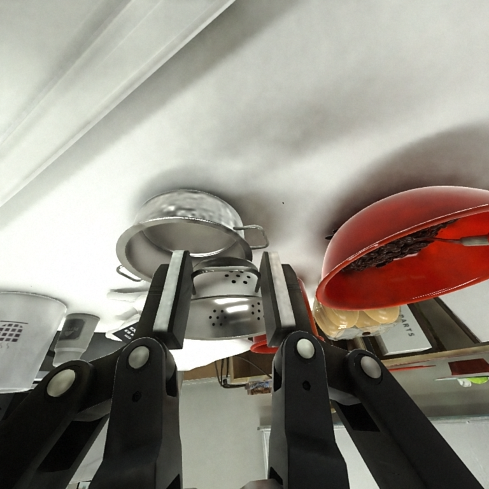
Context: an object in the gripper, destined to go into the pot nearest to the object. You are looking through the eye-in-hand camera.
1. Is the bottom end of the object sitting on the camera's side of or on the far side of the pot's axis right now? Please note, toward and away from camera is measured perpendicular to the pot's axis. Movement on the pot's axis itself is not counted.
Far side
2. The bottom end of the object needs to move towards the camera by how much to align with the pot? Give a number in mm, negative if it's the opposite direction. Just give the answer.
11.6
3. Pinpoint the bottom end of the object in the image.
(225, 274)
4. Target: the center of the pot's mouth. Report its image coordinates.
(189, 262)
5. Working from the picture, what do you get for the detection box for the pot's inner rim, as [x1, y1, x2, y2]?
[123, 223, 246, 287]
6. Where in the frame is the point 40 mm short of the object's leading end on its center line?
(226, 323)
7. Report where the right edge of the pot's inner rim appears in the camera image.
(245, 264)
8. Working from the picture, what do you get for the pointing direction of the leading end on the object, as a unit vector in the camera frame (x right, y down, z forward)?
[-0.08, -0.79, 0.61]
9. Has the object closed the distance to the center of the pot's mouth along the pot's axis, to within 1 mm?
No
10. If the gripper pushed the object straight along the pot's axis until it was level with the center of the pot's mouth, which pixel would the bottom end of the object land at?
(225, 270)
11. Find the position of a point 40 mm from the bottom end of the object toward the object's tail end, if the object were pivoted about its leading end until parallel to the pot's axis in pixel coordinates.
(226, 323)
